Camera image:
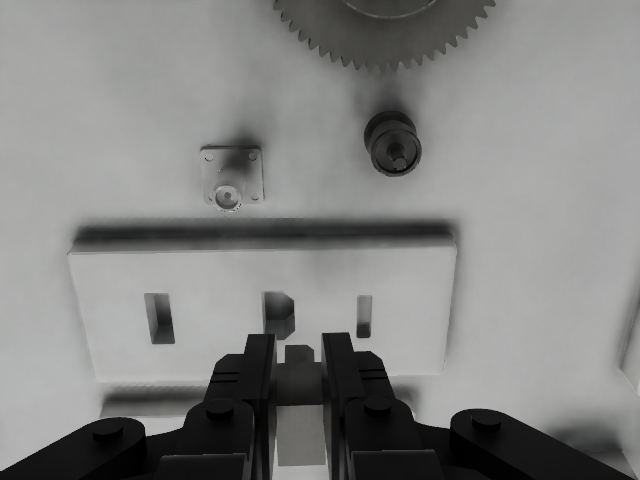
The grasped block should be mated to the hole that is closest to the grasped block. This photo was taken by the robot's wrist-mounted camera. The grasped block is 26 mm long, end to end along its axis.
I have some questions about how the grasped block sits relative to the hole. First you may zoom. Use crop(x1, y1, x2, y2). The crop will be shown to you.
crop(180, 190, 440, 450)
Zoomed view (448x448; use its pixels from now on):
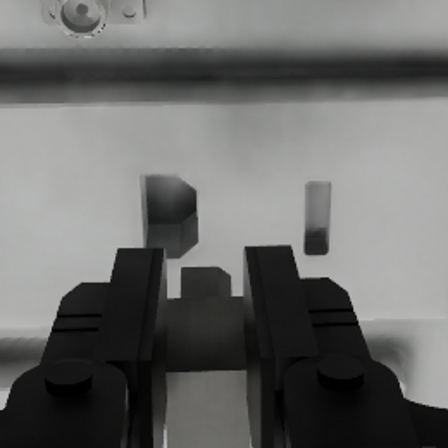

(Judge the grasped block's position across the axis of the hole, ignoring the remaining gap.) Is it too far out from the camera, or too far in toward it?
Too far out from the camera, 1.6 mm.

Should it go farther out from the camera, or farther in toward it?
Farther in toward the camera, 1.6 mm.

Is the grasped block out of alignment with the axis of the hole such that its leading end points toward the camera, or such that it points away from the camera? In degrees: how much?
toward, 1 degree

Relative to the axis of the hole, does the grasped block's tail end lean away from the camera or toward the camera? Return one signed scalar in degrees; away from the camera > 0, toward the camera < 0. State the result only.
+1

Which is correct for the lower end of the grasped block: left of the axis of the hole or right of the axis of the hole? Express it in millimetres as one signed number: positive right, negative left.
+7.0

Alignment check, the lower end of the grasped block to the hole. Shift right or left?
left
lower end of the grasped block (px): [207, 305]
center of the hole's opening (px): [170, 218]
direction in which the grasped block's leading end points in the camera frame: [-0.03, -0.49, 0.87]
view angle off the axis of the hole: 35 degrees
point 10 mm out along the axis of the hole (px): [168, 251]
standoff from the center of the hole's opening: 22.6 mm
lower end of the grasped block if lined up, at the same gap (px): [165, 297]
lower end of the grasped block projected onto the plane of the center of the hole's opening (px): [207, 226]
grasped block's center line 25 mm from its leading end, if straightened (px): [207, 417]
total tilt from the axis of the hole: 1 degree
